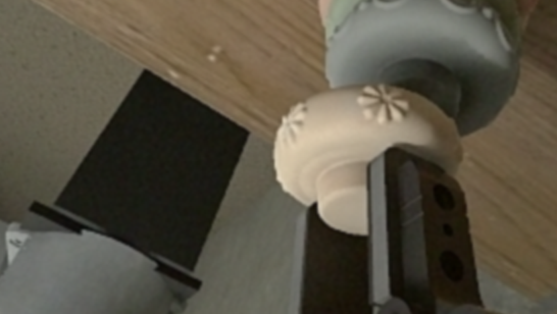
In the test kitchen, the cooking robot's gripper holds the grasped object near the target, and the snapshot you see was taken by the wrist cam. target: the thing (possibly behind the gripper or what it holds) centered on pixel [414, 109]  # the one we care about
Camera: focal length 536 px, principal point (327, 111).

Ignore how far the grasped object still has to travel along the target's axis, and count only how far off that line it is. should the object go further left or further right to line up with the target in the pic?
further right
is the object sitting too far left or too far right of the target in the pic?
too far left
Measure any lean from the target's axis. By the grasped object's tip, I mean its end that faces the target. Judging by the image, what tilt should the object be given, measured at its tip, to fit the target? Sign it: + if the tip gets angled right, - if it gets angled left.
9°
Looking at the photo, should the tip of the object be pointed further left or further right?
It should be pointed further right.
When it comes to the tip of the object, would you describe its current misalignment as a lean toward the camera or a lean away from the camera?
Toward
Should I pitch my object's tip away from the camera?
Yes.
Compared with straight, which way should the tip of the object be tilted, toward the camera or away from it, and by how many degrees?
Away from the camera, 6°
